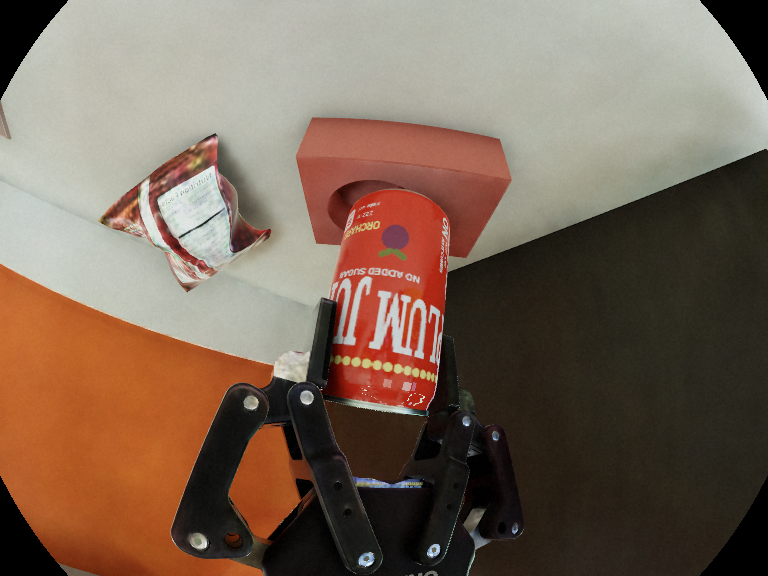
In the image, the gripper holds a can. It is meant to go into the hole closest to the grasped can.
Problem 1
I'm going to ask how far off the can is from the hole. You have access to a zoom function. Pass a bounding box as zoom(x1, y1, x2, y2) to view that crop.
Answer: zoom(230, 90, 630, 490)
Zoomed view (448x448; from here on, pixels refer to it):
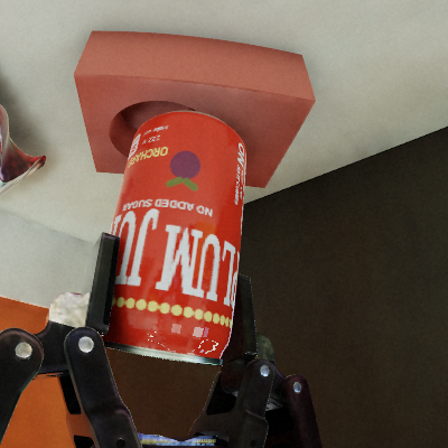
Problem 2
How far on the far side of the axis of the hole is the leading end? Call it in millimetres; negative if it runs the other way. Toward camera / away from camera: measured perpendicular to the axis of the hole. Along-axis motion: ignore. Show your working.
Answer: Leading end at (190, 141), hole at (161, 138)
Gap along the axis ≈ 7.1 mm
Pushed straight in, it lands at (191, 131)
Its miss has a component of 10.0 px nearer to the camera
Scale that way ≈ 1.17 px/mm
Offset = 10.0 / 1.17 = 8.5 mm
Answer: -8.5
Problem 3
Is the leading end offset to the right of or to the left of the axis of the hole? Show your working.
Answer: Leading end at (190, 141), hole at (161, 138)
Gap along the axis ≈ 7.1 mm
Pushed straight in, it lands at (191, 131)
Its miss has a component of 28.7 px to the right
Scale that way ≈ 1.87 px/mm
Offset = 28.7 / 1.87 = 15.3 mm
Answer: right
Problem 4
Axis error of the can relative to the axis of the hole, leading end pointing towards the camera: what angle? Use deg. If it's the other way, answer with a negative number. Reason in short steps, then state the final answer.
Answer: Leading end at (190, 141)
50 mm back along its center line: (176, 231)
If it were straight, that would be at (185, 231)
The difference has a component of 1.1 px further from the camera
At about 0.87 px/mm, that's 1.1 / 0.87 = 1.3 mm
Its tail end leans asin(1.3 / 50) = 1° that way, so its leading end points nearer to the camera
Answer: +1
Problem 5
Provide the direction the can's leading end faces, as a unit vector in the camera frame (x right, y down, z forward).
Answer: [0.15, -0.91, 0.39]
